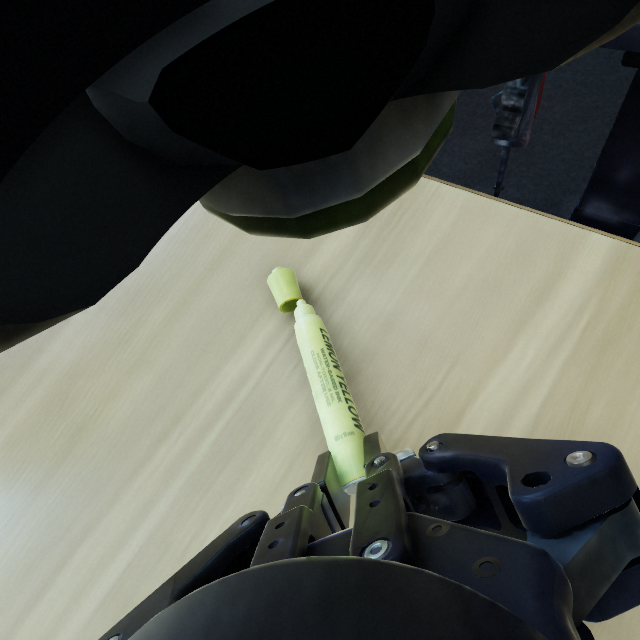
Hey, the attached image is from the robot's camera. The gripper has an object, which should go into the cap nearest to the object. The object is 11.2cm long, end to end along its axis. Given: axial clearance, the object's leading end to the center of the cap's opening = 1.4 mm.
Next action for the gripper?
Tilt the object's tail end 2° right and 11° to the far side, pivoting on its leading end. Move the object 6.0 mm left and 5.0 mm to the far side. Then push it straight in.
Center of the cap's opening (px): (291, 305)
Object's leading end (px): (300, 299)
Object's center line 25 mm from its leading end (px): (310, 331)
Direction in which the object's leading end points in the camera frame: [-0.27, -0.74, 0.62]
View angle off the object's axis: 48°
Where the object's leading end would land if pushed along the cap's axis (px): (299, 298)
